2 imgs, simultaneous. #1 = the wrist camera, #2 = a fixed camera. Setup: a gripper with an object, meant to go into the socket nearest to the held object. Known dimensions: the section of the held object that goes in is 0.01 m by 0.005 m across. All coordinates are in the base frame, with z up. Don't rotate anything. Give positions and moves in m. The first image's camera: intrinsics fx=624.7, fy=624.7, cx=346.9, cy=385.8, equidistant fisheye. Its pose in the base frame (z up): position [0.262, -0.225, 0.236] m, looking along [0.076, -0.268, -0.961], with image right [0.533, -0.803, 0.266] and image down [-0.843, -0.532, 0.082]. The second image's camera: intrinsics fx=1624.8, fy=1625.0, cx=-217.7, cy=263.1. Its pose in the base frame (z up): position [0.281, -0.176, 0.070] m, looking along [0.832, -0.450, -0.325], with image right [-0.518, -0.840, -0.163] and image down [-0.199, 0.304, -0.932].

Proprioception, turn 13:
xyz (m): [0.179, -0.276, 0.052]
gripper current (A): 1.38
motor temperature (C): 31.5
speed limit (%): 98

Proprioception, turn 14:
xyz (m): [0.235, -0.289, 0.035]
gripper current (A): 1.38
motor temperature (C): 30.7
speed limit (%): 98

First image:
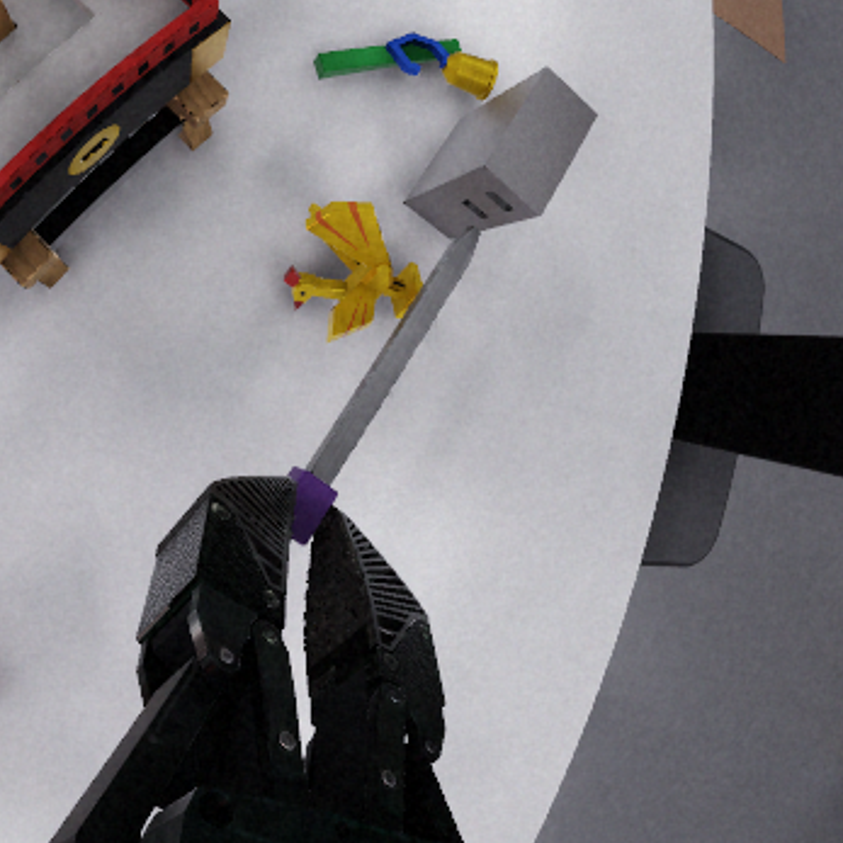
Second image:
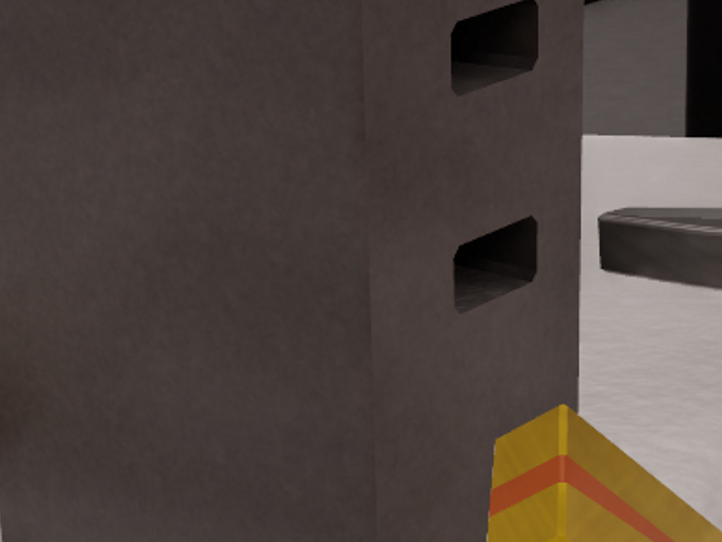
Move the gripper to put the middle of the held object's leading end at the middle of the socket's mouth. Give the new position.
[0.243, -0.286, 0.032]
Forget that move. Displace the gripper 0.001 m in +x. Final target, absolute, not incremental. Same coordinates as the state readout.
[0.236, -0.289, 0.035]
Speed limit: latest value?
98%
